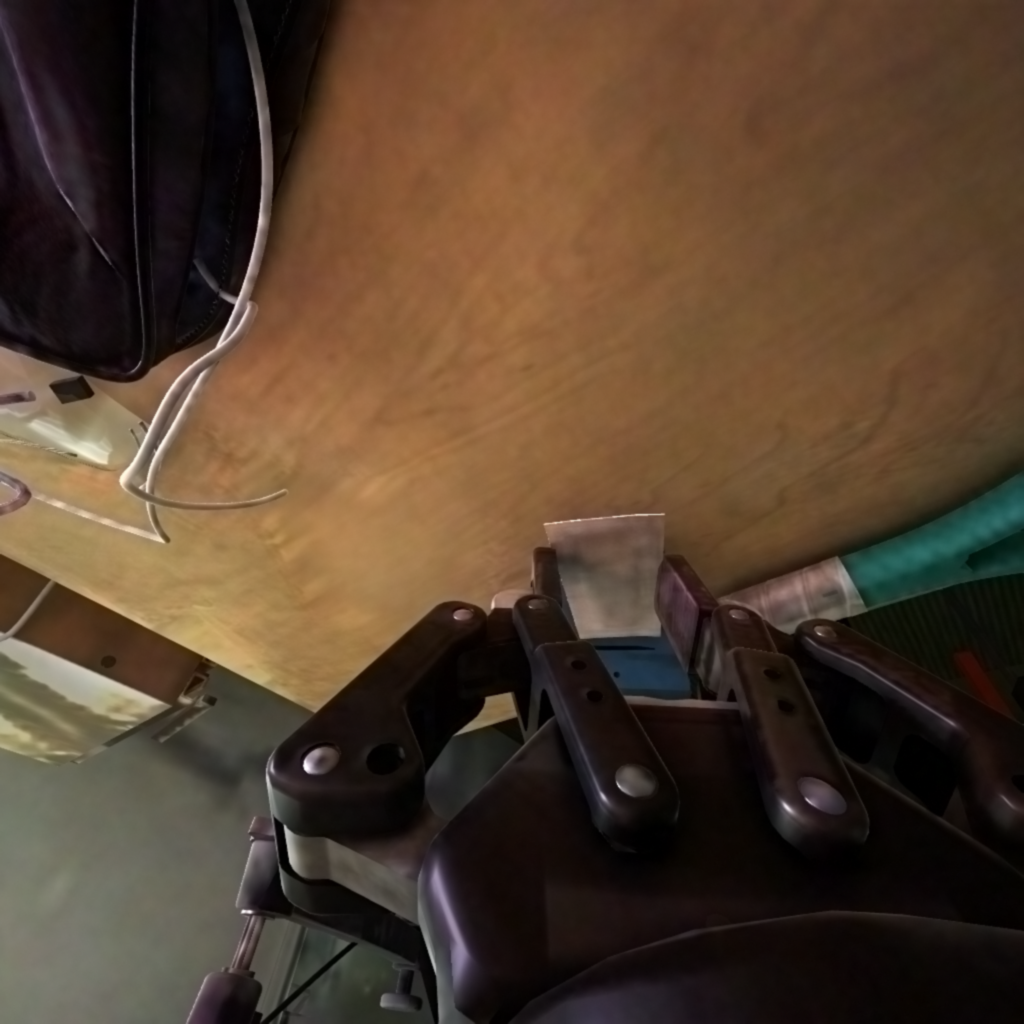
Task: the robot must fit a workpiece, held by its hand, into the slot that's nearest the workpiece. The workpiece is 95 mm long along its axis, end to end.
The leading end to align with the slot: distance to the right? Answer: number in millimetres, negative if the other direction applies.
-1.7
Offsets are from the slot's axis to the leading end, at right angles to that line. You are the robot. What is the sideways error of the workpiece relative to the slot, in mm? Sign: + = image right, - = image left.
+1.7 mm
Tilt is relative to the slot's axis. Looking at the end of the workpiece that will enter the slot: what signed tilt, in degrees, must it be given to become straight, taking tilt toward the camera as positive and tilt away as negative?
14°
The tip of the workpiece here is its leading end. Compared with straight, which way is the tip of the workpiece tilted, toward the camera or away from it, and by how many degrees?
Away from the camera, 14°
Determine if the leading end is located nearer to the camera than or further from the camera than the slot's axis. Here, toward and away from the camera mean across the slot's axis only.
Nearer
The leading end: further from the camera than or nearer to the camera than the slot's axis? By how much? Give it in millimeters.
Nearer, 2.6 mm
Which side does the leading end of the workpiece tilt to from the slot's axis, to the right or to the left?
Right
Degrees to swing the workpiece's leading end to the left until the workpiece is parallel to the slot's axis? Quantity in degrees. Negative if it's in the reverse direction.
5
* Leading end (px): (619, 636)
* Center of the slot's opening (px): (614, 648)
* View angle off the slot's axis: 33 deg
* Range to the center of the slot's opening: 24.7 cm
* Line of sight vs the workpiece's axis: 21 deg
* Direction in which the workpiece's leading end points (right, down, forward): [0.23, 0.57, 0.79]
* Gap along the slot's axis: 13.3 mm
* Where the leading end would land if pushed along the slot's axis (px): (618, 653)
